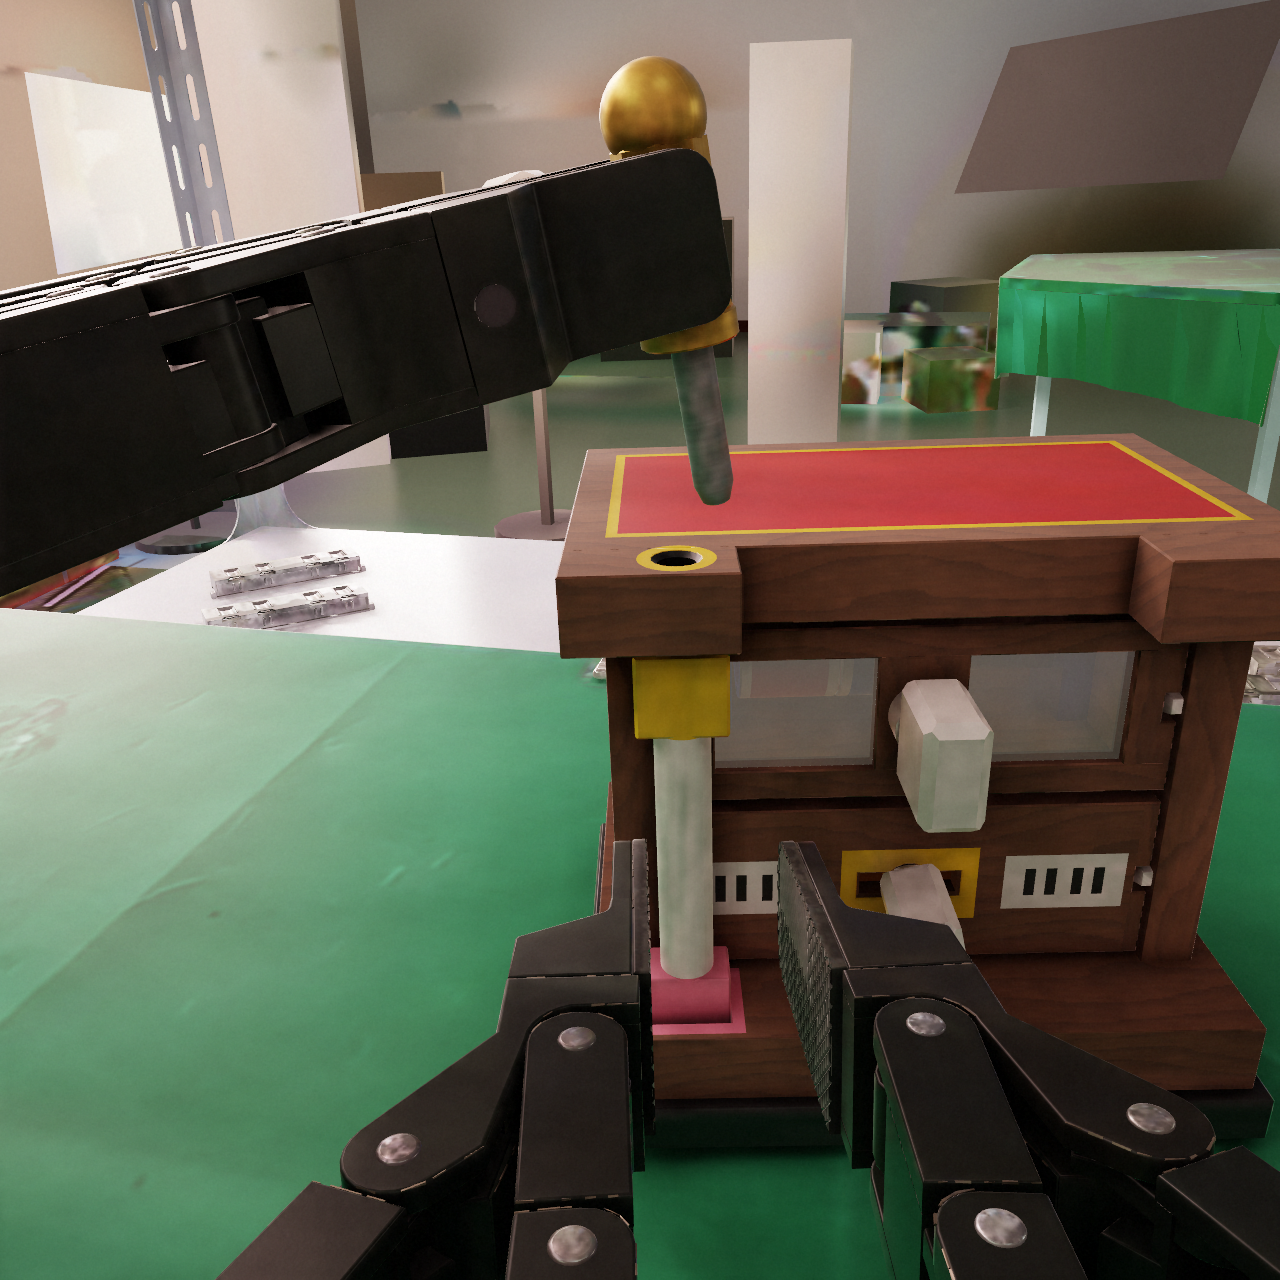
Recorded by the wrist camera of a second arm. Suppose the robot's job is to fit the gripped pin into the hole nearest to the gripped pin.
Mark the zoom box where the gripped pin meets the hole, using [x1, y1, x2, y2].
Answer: [530, 340, 910, 720]
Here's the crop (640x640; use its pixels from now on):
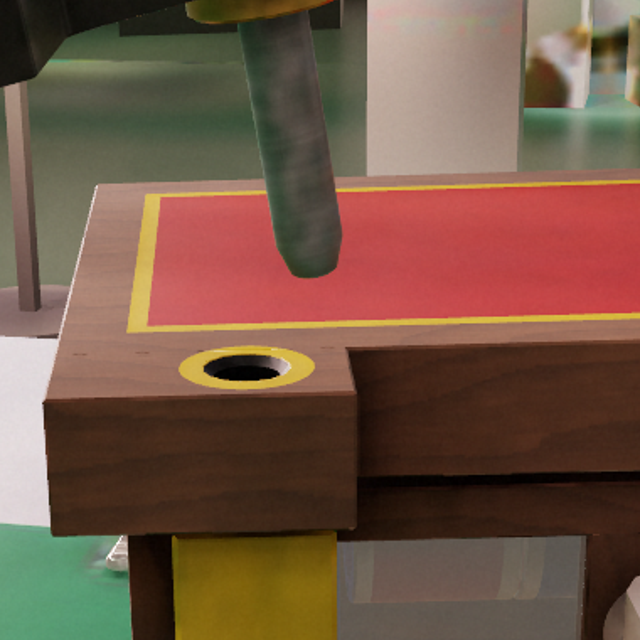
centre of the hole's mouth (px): (246, 367)
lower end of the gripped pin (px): (314, 271)
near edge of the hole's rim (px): (246, 379)
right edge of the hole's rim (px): (284, 366)
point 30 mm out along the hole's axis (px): (239, 48)
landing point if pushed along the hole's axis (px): (315, 394)
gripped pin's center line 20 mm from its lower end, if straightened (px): (313, 43)

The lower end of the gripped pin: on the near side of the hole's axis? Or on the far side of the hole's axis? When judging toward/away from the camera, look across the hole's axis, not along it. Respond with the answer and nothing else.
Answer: near side

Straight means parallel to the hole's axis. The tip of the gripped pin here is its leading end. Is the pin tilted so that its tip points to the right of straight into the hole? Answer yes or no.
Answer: yes

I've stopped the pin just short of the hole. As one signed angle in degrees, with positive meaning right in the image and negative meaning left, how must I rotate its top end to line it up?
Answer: 9°

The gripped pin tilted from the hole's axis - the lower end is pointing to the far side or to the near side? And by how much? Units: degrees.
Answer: far side, 3°

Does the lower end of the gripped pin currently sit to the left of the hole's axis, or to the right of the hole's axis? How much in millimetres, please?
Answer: right, 6.4 mm

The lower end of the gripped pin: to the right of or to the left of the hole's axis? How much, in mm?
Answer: right, 6.4 mm
